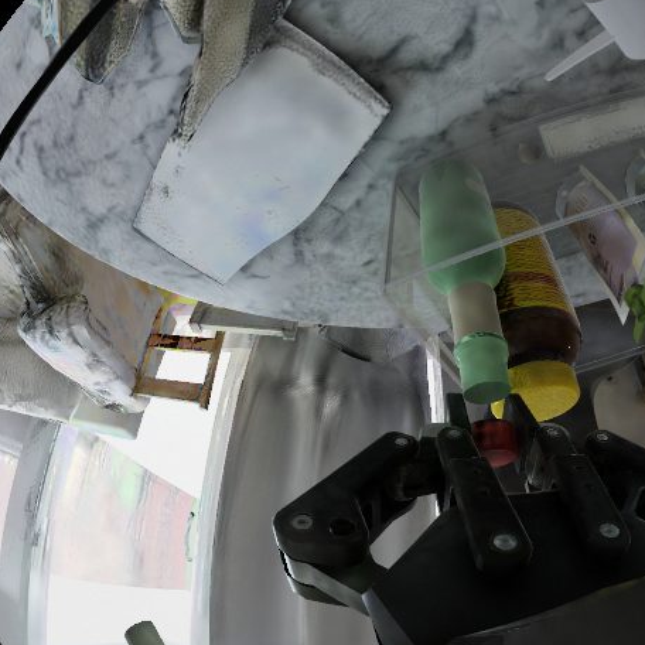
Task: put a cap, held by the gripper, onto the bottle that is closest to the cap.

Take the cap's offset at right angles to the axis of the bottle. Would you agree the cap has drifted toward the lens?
No
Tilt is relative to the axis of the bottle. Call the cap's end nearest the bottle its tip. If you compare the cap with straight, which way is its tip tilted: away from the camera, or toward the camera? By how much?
Away from the camera, 4 degrees
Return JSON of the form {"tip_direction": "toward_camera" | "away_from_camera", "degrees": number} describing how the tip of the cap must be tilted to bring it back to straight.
{"tip_direction": "toward_camera", "degrees": 4}
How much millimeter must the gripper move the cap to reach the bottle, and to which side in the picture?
2.4 mm to the right
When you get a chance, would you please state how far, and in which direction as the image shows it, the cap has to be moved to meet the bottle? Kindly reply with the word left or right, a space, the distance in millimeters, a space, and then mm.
right 2.4 mm
